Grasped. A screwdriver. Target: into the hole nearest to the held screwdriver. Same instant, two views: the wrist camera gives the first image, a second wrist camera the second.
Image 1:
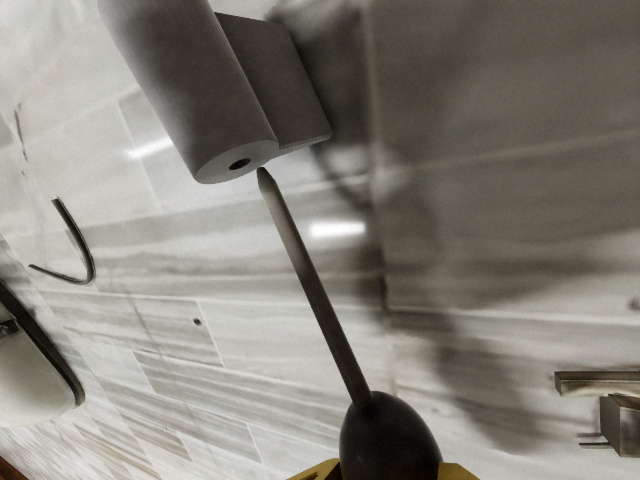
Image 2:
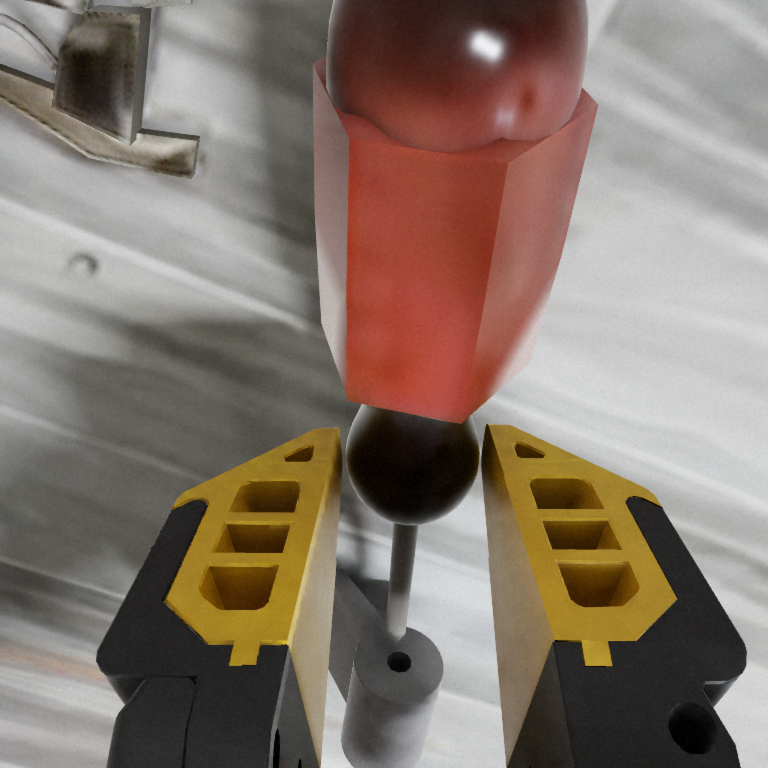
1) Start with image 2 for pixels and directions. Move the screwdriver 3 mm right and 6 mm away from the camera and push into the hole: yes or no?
No. That move goes the wrong way. Tilt the screwdriver's rear end 15.6 degrees away from the camera, pivoting on its leading end. Move the screwdriver 3 mm right and 6 mm toward the camera. Then slide it straight in.
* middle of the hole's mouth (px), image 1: (240, 164)
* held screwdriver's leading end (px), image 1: (260, 169)
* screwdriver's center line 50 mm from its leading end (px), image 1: (320, 305)
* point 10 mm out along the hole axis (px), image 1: (255, 193)
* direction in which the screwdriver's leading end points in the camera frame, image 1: [-0.41, -0.91, 0.10]
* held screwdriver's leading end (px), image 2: (394, 637)
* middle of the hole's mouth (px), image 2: (399, 662)
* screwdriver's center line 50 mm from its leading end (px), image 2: (403, 560)
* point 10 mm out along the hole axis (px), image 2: (403, 641)
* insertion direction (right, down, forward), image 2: [-0.13, 0.82, 0.56]
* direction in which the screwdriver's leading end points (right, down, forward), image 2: [-0.04, 0.66, 0.75]
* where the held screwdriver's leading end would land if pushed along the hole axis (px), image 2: (393, 643)
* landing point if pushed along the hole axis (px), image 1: (256, 161)
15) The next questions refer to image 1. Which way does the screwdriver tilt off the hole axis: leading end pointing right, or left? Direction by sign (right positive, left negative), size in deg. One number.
+4.2
